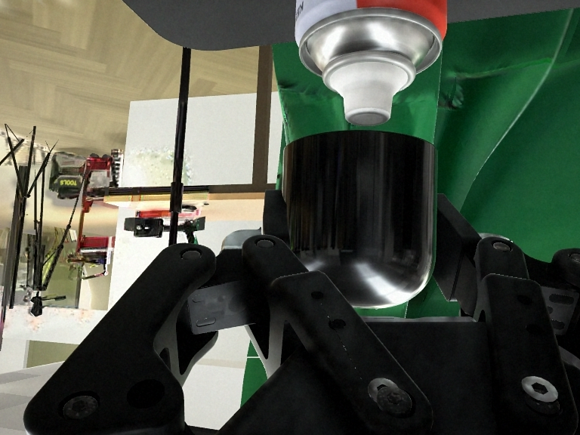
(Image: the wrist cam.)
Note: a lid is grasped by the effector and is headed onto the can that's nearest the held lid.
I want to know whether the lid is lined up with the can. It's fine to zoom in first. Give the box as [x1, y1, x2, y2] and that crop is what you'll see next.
[190, 30, 490, 330]
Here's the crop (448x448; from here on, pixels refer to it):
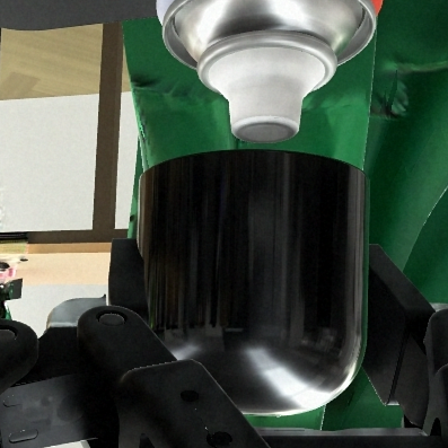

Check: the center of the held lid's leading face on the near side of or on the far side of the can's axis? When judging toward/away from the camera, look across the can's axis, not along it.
Far side

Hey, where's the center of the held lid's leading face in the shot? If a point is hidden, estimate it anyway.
(251, 186)

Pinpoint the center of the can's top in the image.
(264, 133)

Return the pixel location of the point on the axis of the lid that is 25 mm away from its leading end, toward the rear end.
(248, 291)

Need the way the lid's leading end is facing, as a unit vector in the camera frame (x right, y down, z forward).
[0.05, -0.99, 0.15]

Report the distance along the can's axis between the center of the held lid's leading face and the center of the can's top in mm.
11.6 mm

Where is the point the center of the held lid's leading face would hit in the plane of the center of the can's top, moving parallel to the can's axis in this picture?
(252, 139)
